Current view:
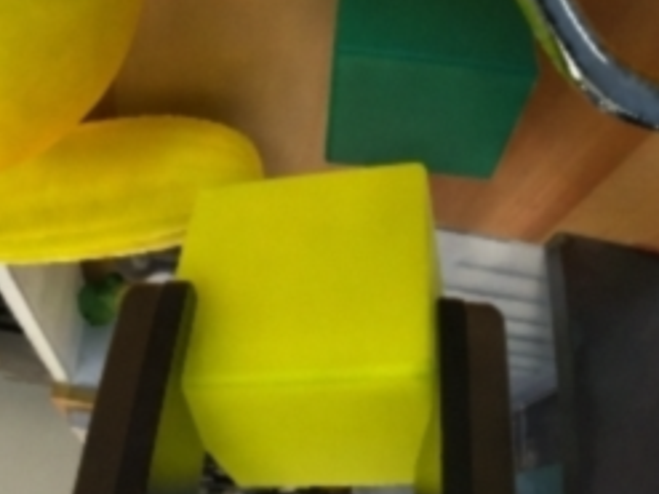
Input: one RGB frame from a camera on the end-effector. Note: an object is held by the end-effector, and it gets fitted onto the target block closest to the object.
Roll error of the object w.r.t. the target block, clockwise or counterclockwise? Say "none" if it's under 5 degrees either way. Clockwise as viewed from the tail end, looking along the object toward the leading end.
counterclockwise
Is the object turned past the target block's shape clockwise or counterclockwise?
counterclockwise
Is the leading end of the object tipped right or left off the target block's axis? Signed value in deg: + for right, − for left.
-1
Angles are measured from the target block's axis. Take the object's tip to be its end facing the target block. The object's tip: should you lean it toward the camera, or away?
toward
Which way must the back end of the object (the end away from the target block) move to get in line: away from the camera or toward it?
Away from the camera
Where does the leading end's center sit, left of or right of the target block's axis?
left
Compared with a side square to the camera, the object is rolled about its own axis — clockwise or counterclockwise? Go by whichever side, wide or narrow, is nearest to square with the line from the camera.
counterclockwise
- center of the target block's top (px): [422, 123]
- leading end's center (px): [331, 247]
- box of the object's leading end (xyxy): [195, 157, 445, 315]
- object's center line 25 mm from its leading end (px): [317, 410]
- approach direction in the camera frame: [0.06, -0.91, 0.40]
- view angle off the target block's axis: 53 degrees
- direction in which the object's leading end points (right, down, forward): [0.06, -0.79, 0.61]
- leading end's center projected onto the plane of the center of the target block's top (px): [340, 121]
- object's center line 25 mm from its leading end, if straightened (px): [317, 427]
